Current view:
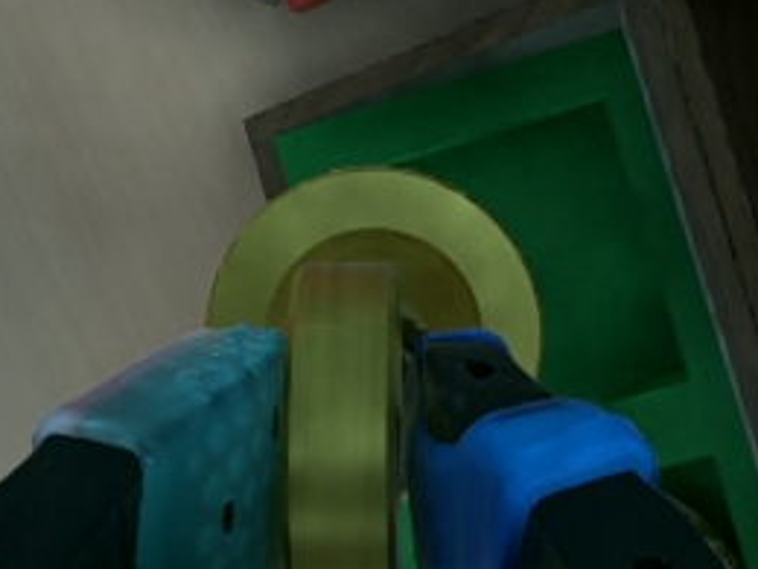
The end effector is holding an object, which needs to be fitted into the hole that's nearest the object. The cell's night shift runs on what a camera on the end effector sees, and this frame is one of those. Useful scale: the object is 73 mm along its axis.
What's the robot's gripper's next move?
Tilt the object's rear end 9° to the left and 3° toward the top of the picture, pivoting on its leading end. Move the object 0.0121 m to the right and 0.0038 m toward the top of the picture. Then push it straight in.
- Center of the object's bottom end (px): (375, 329)
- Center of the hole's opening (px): (503, 278)
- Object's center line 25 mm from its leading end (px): (367, 364)
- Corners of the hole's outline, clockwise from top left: (322, 179), (603, 92), (691, 381), (406, 460)
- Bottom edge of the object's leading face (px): (376, 491)
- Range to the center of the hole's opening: 20.5 cm
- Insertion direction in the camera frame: [0.15, -0.01, 0.99]
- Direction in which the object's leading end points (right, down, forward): [0.00, -0.05, 1.00]
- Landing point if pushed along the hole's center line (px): (422, 303)
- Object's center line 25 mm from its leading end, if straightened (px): (330, 353)
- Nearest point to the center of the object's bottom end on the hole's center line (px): (474, 298)
